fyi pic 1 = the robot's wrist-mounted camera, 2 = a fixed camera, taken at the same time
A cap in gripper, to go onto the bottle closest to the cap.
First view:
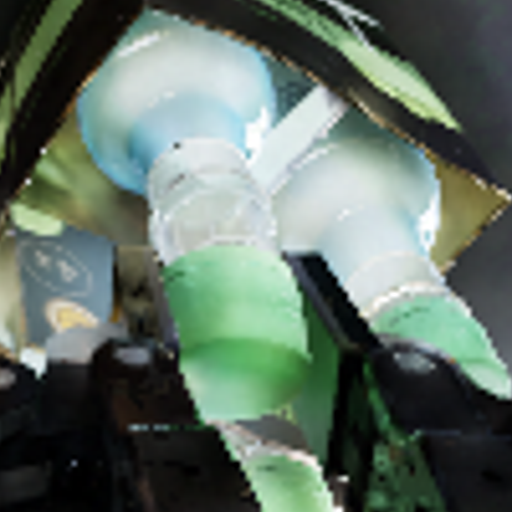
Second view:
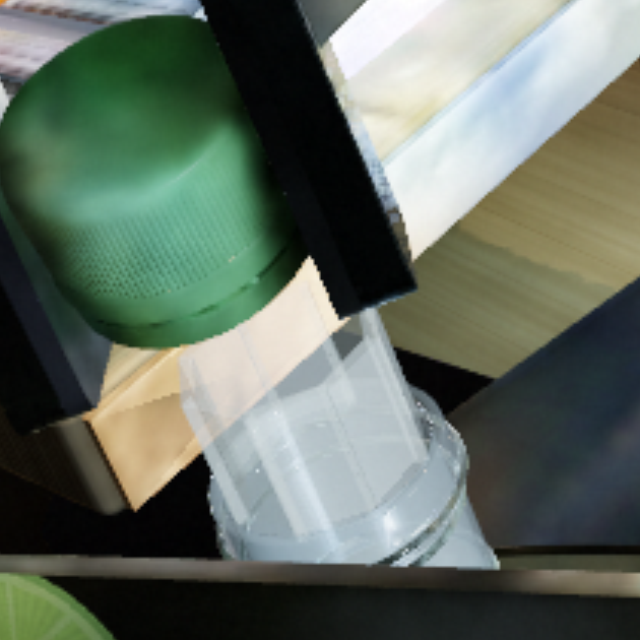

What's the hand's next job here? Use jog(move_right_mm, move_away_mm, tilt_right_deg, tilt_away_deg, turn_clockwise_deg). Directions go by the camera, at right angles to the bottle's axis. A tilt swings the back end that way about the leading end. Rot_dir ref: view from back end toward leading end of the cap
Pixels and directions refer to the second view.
jog(3.0, -5.7, 5, 13, 0)
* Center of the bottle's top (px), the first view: [228, 278]
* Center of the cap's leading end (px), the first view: [221, 291]
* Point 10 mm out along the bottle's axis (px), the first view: [239, 312]
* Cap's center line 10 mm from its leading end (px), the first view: [228, 338]
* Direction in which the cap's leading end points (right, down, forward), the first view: [0.00, -0.70, 0.72]
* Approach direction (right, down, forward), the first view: [-0.06, -0.52, 0.85]
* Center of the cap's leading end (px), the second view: [195, 244]
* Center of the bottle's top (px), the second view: [276, 347]
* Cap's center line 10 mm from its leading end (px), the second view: [153, 173]
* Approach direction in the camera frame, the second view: [0.34, 0.82, 0.45]
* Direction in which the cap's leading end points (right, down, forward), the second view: [0.35, 0.68, 0.64]
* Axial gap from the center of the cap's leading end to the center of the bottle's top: 10.3 mm
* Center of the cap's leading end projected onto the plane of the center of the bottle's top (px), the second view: [233, 331]
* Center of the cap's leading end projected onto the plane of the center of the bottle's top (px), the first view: [211, 255]
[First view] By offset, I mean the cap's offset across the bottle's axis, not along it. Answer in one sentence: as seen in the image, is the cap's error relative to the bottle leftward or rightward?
Its error is leftward.
